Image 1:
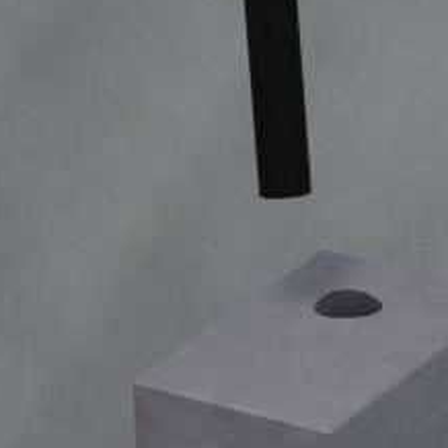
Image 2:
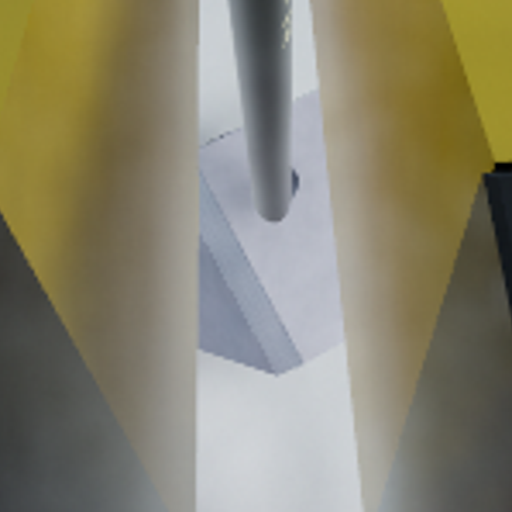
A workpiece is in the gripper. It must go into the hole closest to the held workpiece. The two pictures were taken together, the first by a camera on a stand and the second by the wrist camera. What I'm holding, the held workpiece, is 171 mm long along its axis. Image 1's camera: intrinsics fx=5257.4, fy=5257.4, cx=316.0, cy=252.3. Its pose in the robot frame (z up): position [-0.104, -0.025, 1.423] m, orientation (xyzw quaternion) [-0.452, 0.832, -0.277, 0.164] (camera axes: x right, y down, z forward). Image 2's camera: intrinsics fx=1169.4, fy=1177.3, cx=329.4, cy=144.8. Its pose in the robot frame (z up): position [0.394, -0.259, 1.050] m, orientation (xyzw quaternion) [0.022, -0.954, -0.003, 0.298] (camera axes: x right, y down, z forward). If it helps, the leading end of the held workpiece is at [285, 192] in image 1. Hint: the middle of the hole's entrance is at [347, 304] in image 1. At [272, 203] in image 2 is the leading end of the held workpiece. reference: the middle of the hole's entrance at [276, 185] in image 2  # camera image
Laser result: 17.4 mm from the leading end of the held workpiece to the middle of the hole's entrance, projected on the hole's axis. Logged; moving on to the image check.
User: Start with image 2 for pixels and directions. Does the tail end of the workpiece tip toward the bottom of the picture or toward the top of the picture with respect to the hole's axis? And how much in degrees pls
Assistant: Up, 2 deg
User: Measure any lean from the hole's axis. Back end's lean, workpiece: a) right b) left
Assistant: b
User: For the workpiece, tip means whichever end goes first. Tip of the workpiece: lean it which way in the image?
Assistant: Left
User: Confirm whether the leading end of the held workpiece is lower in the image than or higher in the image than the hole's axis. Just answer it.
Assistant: Lower
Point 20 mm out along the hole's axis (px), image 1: [345, 171]
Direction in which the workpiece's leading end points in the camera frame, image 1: [0.07, 0.96, 0.27]
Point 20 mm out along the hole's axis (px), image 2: [292, 161]
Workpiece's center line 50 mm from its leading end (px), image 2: [267, 123]
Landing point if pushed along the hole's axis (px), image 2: [260, 220]
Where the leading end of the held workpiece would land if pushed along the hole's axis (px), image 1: [287, 307]
